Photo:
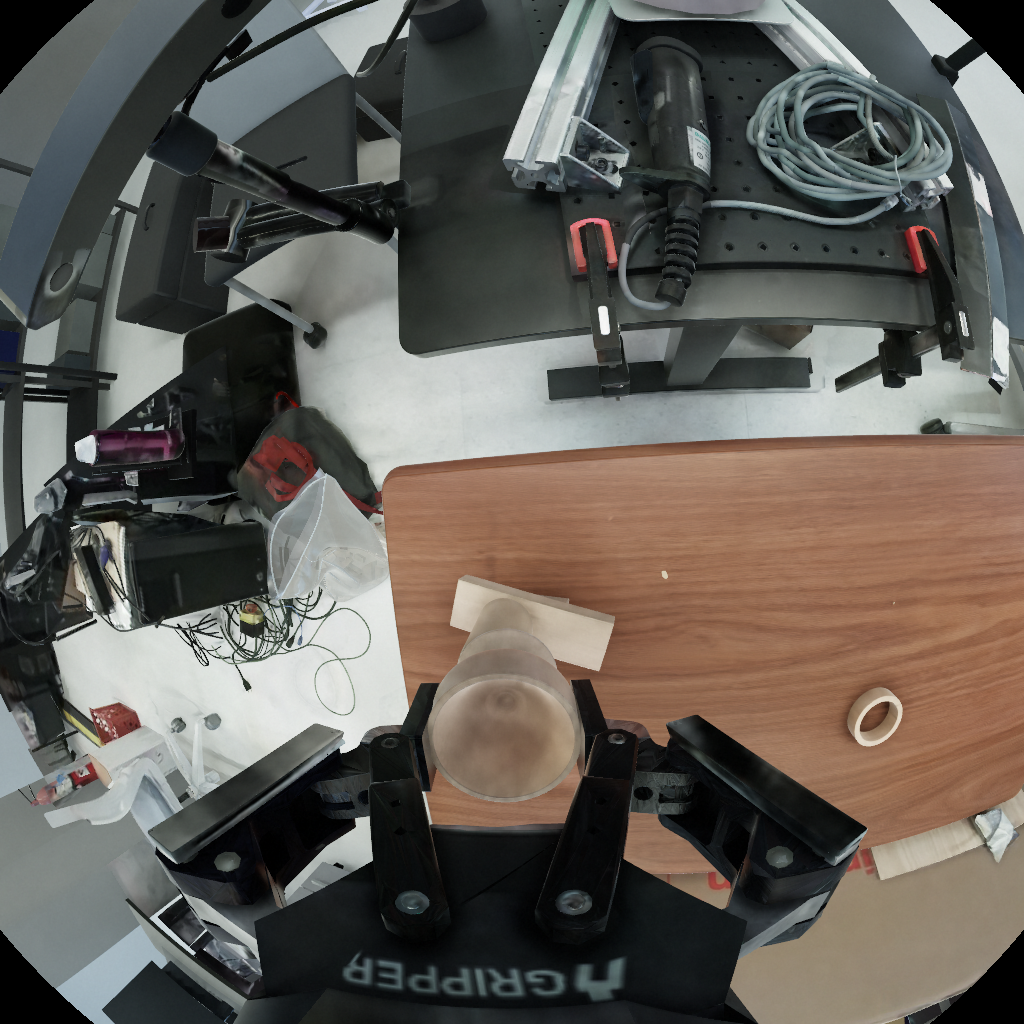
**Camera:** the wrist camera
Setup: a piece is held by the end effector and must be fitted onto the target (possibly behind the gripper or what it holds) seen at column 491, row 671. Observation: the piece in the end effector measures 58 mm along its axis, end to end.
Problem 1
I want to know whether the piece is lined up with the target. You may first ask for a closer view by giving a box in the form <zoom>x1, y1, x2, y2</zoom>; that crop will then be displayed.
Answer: <zoom>420, 570, 670, 820</zoom>
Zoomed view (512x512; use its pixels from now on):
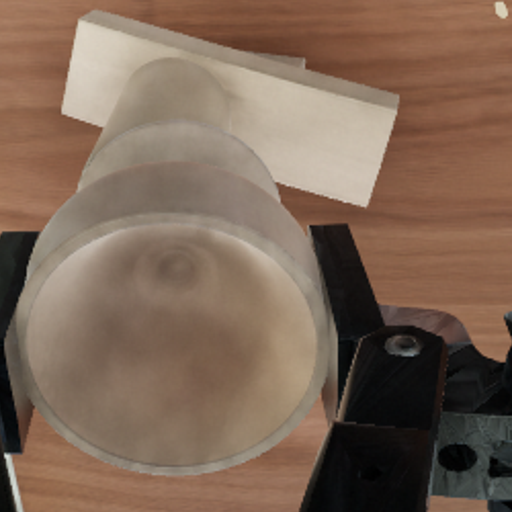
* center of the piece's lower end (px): [177, 213]
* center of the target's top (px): [145, 208]
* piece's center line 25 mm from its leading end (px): [175, 264]
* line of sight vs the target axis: 30.6 deg
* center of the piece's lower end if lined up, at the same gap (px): [137, 219]
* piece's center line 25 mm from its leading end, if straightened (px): [139, 270]
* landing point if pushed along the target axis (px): [185, 202]
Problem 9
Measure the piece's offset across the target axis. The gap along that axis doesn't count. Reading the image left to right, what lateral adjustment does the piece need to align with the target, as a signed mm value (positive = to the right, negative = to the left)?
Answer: -8.6 mm
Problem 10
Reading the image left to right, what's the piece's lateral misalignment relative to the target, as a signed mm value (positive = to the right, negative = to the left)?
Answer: +8.6 mm
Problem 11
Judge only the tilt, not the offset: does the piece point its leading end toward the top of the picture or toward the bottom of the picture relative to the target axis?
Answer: down
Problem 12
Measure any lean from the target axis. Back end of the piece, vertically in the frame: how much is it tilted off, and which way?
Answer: 4.2°, up
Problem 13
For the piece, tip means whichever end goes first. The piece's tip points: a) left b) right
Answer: a
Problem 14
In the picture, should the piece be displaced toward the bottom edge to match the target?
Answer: Yes
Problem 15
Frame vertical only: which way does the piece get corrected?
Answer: Toward the bottom
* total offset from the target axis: 9.0 mm
